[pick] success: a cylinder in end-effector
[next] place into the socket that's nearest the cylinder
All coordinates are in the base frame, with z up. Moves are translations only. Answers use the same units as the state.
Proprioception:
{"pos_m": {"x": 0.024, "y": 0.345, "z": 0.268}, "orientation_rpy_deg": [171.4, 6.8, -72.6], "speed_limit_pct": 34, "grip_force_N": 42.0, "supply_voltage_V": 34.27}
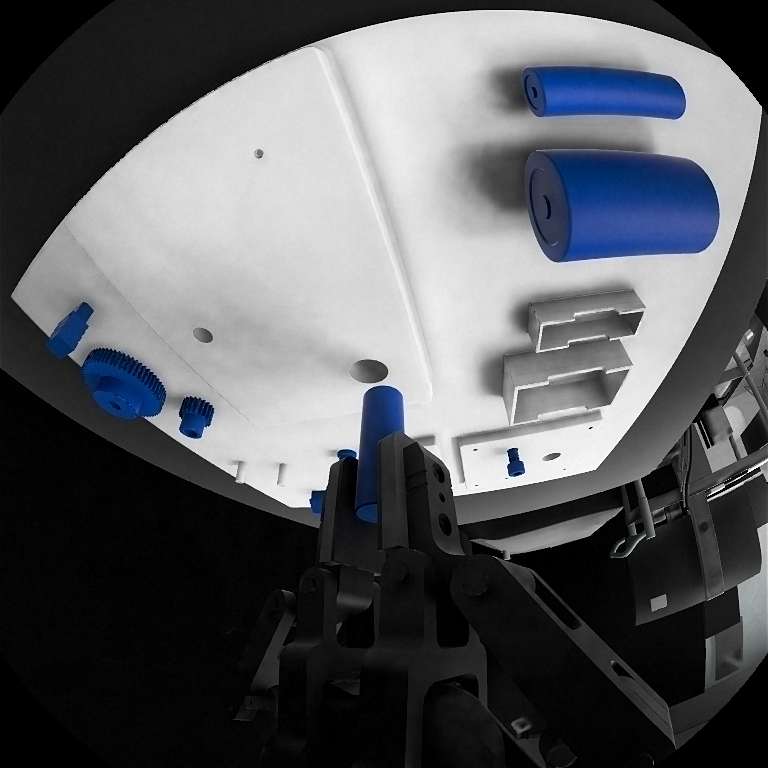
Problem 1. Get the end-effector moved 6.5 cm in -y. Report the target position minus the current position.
{"x": 0.000, "y": -0.065, "z": 0.000}
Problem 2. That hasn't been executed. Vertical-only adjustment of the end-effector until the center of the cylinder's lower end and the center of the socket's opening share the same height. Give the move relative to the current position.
{"x": 0.000, "y": 0.000, "z": -0.015}
